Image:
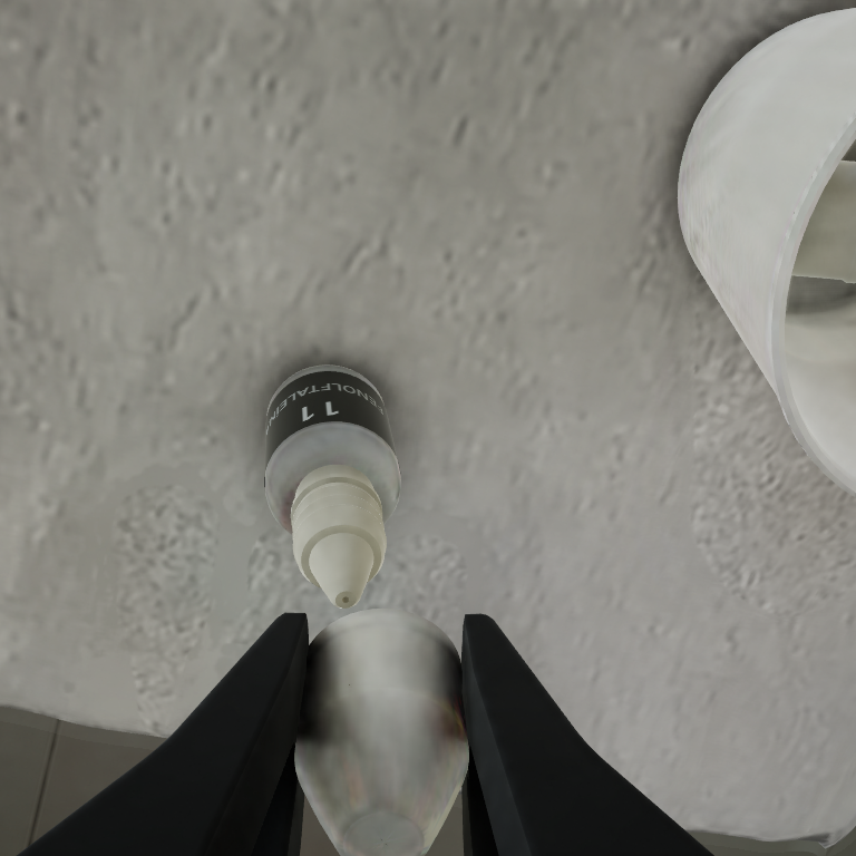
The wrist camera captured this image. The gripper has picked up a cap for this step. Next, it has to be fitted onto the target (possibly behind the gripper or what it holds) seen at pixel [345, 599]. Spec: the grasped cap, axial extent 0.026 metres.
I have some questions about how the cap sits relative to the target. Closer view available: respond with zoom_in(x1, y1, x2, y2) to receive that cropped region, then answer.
zoom_in(200, 396, 660, 856)
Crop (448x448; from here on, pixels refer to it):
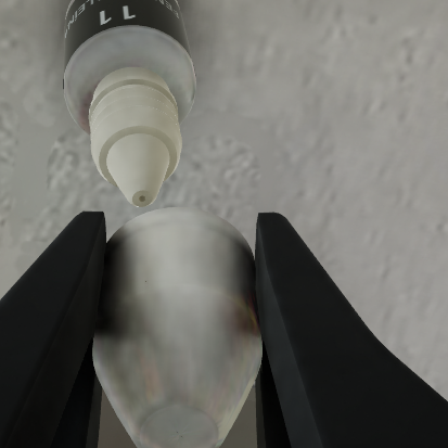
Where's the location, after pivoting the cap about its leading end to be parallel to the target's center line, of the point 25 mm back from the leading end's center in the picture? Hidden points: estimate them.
(193, 442)
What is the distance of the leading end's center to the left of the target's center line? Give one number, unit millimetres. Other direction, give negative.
-3.8
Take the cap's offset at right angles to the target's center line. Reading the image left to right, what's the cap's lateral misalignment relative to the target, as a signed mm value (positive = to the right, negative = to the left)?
+3.8 mm
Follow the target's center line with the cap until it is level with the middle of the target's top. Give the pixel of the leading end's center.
(169, 196)
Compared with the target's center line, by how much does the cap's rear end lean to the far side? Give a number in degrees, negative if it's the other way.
-4
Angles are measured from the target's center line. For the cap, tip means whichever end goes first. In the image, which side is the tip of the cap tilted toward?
Right
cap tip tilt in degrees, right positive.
3
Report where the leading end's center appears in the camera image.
(176, 272)
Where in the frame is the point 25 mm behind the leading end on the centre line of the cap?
(179, 430)
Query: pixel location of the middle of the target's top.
(142, 198)
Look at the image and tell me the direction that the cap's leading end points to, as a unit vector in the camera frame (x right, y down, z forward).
[-0.05, -0.38, 0.92]
